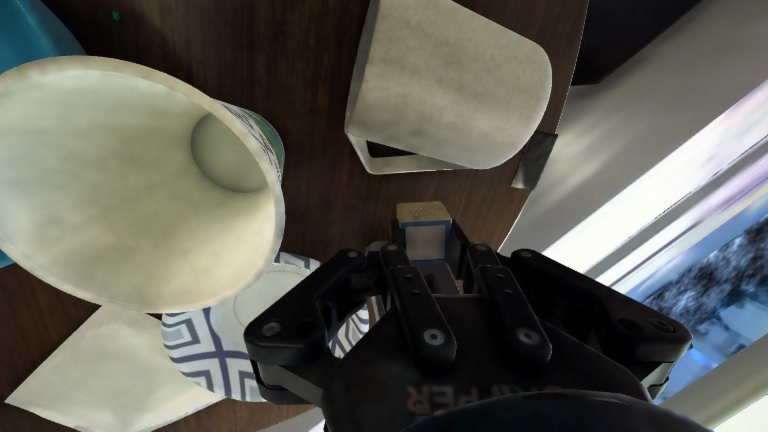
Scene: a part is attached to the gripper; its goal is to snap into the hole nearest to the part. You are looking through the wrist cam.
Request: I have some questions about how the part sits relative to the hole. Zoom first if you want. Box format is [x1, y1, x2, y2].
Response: [320, 180, 530, 390]
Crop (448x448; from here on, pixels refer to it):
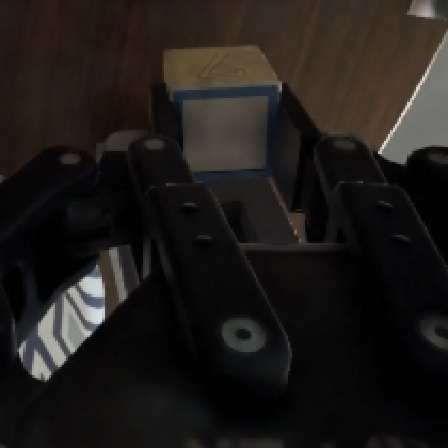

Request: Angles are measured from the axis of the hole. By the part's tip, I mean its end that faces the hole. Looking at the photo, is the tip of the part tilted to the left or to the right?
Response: To the right.

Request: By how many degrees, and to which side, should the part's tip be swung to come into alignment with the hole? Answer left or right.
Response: 2 degrees, left

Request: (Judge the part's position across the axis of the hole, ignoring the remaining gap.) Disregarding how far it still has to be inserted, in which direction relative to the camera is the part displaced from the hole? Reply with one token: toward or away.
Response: away

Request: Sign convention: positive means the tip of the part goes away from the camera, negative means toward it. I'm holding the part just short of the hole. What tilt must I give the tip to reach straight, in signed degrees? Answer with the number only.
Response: 16

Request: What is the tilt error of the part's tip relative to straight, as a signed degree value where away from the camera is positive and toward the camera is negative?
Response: -16°

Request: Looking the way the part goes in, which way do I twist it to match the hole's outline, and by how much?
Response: Counterclockwise, 9°

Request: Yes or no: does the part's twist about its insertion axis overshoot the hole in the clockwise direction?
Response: Yes

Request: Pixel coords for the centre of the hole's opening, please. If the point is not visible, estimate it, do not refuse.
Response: (209, 250)

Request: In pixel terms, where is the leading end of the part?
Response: (217, 154)

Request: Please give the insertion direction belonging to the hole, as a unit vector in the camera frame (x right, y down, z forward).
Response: [0.05, 0.78, 0.63]

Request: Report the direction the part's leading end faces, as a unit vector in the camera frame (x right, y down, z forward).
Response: [0.04, 0.92, 0.40]

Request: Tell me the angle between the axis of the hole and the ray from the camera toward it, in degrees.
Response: 34°

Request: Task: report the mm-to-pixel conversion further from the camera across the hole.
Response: 2.8

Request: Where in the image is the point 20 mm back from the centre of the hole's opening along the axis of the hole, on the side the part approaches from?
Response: (211, 209)

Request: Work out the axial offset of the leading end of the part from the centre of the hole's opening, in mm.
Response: 22.9 mm

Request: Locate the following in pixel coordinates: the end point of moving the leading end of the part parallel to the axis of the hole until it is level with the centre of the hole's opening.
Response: (214, 202)

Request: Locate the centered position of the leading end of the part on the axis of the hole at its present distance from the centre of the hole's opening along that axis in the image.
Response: (211, 203)

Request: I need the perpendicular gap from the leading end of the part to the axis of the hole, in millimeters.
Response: 18.8 mm
